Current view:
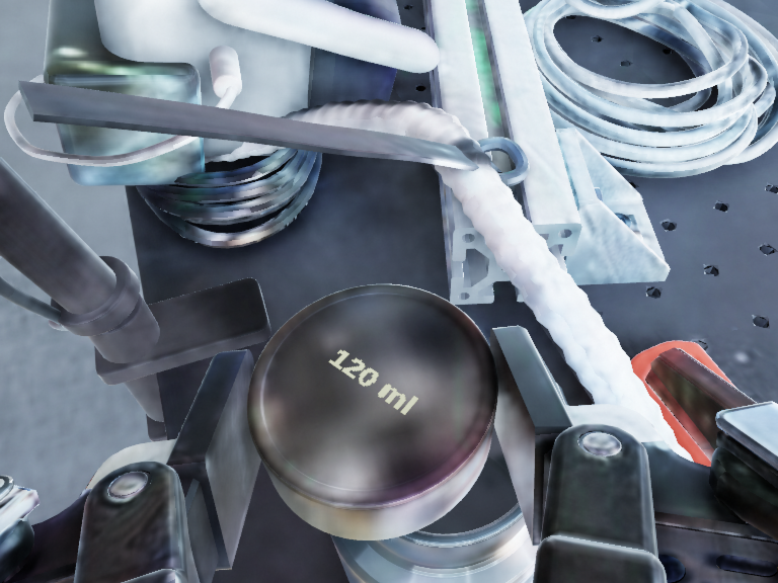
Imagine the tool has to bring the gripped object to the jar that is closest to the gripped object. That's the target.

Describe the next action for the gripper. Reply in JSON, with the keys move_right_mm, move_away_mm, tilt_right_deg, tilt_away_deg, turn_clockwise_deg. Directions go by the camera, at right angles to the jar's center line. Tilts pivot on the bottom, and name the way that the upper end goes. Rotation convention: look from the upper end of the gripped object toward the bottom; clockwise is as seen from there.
{"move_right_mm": 14.2, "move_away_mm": -1.4, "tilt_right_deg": 0, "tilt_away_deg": -1, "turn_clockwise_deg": 0}
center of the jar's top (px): (445, 432)
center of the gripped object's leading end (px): (378, 421)
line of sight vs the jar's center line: 25.7°
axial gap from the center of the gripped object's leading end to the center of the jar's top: 3.3 mm
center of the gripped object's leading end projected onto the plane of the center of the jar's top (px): (379, 428)
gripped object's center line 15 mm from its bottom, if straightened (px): (373, 386)
